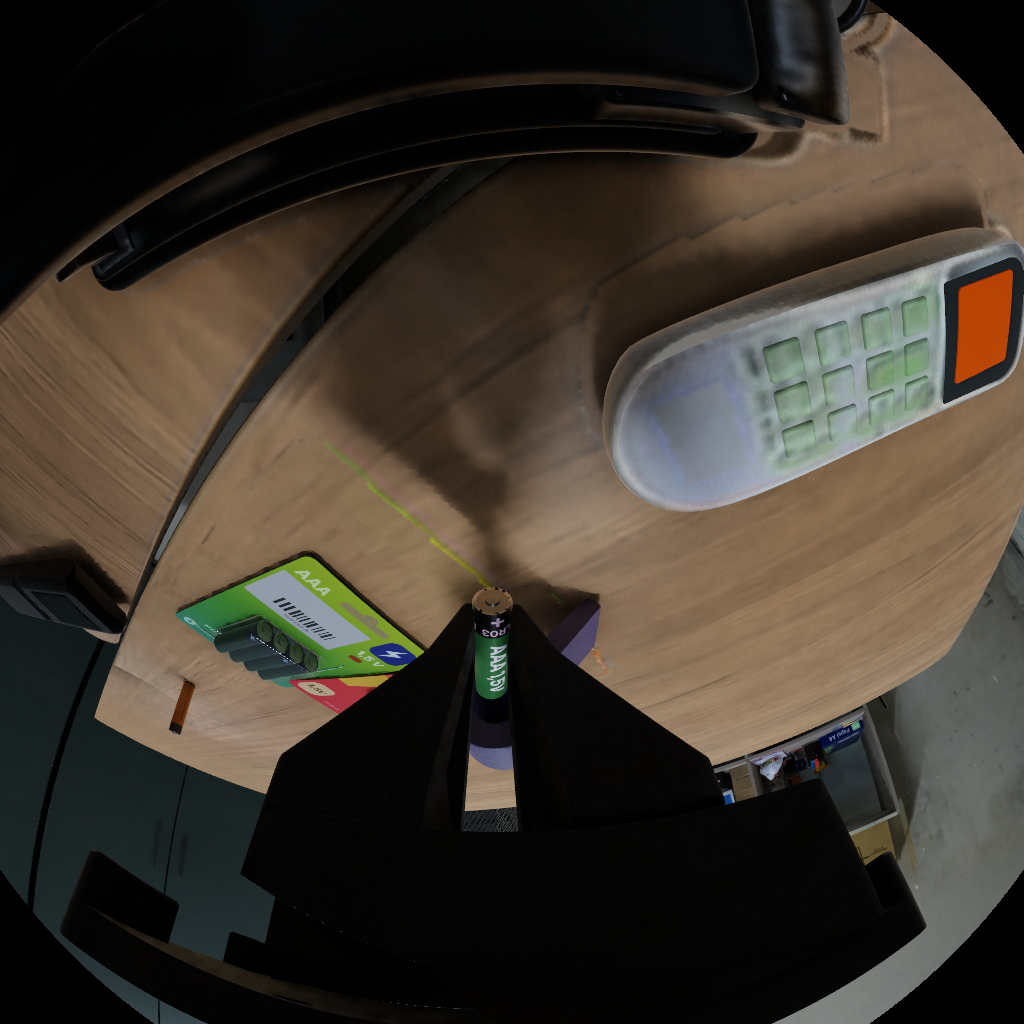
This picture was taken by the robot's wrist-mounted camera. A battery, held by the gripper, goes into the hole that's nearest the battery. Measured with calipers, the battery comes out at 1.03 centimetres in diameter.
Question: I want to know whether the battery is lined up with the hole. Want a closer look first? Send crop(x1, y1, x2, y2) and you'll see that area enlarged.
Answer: crop(430, 600, 560, 730)
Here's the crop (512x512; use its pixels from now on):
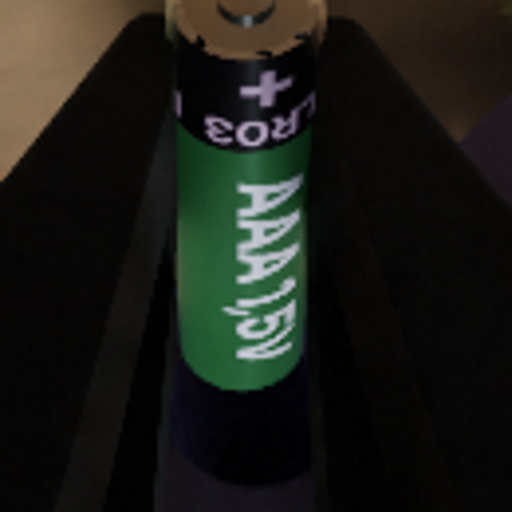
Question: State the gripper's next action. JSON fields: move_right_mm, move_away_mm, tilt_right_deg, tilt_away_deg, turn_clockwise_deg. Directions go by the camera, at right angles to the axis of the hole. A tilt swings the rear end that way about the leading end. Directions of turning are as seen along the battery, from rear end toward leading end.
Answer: {"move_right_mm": -0.3, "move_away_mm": -2.6, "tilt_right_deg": -9, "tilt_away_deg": -5, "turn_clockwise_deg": 0}
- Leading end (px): [241, 340]
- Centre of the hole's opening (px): [257, 401]
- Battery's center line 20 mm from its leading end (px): [243, 208]
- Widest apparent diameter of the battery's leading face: 124 px
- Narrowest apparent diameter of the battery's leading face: 104 px
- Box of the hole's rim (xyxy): [165, 319, 348, 485]
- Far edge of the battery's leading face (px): [225, 291]
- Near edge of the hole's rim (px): [283, 482]
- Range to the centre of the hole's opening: 15.1 cm
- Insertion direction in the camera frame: [0.08, 0.72, 0.69]
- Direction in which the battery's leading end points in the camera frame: [-0.04, 0.80, 0.60]
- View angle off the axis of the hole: 22 degrees
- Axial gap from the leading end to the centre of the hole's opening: 7.7 mm
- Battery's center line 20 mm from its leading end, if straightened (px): [209, 235]
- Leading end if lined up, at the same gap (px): [246, 368]
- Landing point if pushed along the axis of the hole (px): [252, 374]
